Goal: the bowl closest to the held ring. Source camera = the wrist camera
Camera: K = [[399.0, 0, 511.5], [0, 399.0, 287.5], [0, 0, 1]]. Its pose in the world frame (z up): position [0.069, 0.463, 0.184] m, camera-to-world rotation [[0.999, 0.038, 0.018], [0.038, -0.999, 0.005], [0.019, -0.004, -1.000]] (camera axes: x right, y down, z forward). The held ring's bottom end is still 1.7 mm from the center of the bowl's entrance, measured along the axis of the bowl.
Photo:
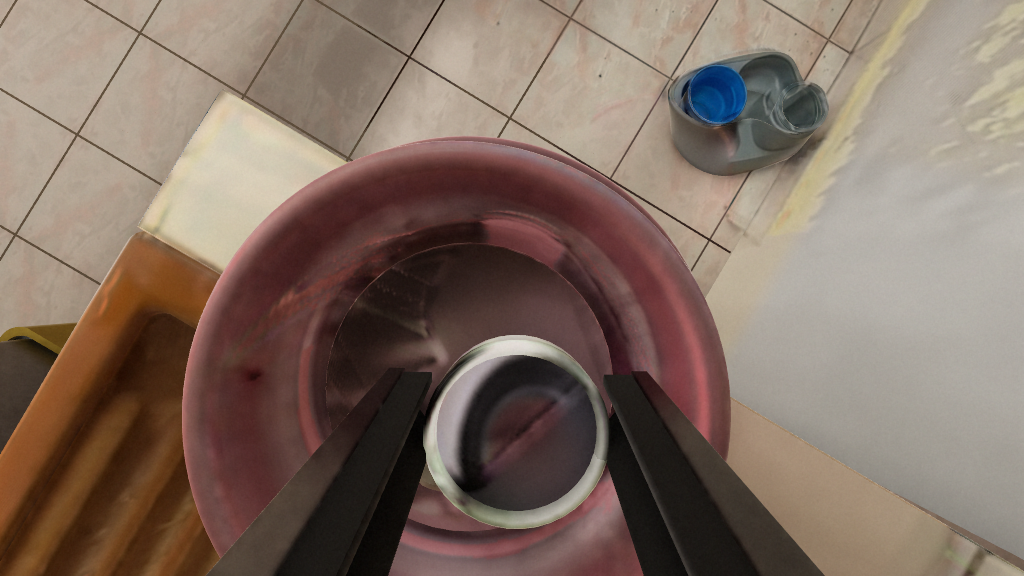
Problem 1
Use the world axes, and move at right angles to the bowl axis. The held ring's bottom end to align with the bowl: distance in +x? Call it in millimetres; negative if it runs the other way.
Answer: -16.9
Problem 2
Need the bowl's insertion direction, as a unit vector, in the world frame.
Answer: [0.00, 0.00, -1.00]
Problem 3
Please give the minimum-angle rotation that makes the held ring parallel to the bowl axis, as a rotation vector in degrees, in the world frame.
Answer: [-1, 1, 0]
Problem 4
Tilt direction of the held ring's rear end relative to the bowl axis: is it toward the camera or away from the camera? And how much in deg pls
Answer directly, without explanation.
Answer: away, 1°
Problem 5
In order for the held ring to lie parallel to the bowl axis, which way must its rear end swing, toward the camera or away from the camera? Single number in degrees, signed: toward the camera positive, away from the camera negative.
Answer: 1
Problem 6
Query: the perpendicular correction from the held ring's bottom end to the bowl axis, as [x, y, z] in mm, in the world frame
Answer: [-16.9, 0.9, 0.0]
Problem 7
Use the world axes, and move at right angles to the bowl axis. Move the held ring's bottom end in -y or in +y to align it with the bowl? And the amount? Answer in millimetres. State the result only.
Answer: +y, 0.9 mm
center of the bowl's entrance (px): (459, 409)
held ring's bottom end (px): (516, 415)
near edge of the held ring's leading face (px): (527, 335)
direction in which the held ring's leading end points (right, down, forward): [0.00, -0.02, 1.00]
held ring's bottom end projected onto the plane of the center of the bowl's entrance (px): (515, 413)
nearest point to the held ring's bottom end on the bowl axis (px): (459, 411)
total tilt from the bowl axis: 2°
